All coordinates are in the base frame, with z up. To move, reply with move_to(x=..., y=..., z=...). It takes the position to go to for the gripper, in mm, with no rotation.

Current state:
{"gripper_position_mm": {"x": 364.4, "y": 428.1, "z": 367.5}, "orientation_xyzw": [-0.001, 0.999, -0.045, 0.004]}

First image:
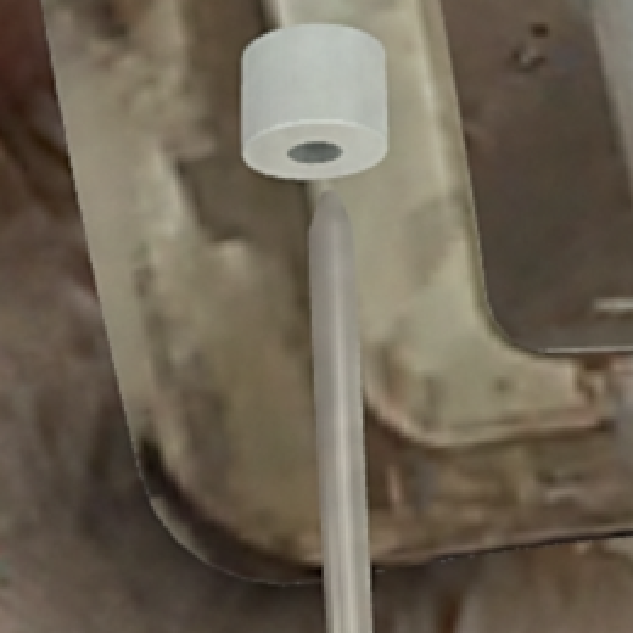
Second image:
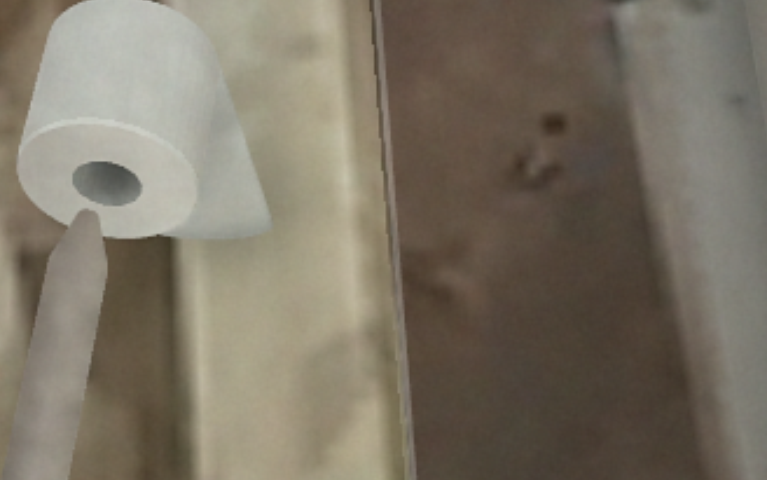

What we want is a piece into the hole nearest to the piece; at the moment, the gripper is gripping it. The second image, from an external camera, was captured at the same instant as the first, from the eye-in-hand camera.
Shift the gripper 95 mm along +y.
move_to(x=364.4, y=523.1, z=367.5)

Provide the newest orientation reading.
[-0.001, 0.999, -0.045, 0.004]
